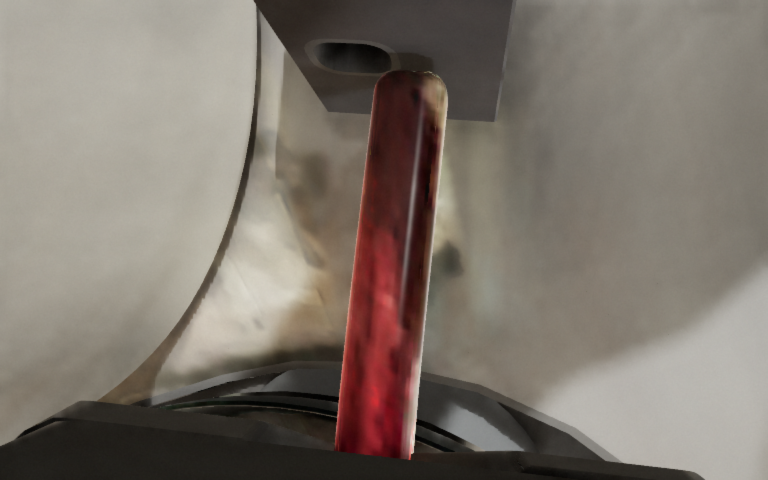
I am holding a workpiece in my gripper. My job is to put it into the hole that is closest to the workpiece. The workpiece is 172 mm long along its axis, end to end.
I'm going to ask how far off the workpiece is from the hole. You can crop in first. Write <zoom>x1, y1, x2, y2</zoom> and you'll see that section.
<zoom>270, 0, 670, 400</zoom>
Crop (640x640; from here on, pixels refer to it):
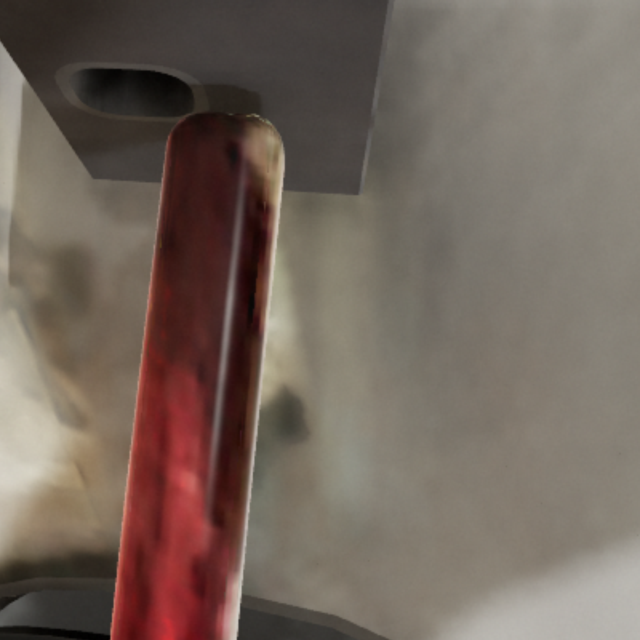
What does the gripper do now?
Move the workpiece 1.30 cm left and 0.22 cm farther from the camera. Then guide it straight in.
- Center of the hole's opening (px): [133, 94]
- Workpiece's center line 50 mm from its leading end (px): [190, 500]
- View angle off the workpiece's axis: 69 deg
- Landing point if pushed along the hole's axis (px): [231, 99]
